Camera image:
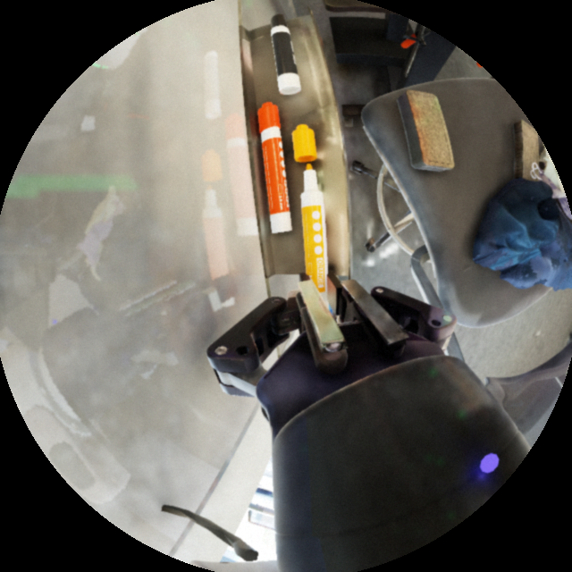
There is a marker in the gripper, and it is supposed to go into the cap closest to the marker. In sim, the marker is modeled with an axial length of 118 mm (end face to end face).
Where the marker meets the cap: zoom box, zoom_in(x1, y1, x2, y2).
zoom_in(260, 110, 360, 210)
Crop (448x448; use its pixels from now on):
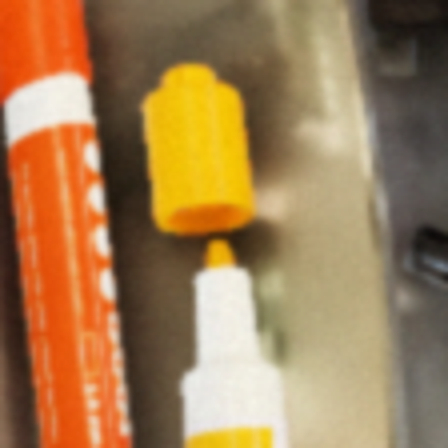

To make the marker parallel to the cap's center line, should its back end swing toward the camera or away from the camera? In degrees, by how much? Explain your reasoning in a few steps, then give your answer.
If it were straight, the marker would be seen about 73° from end-on
It's seen about 69° from end-on
Its back end leans 73 - 69 = 4° toward the camera, so its leading end points away from the camera
Answer: 4 degrees away
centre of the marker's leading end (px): [218, 242]
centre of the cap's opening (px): [205, 218]
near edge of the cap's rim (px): [204, 207]
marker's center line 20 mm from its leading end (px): [230, 347]
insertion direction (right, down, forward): [-0.10, -0.95, -0.29]
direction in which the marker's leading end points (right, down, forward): [-0.09, -0.97, -0.21]
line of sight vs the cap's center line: 72 degrees
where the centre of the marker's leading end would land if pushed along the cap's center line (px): [214, 212]
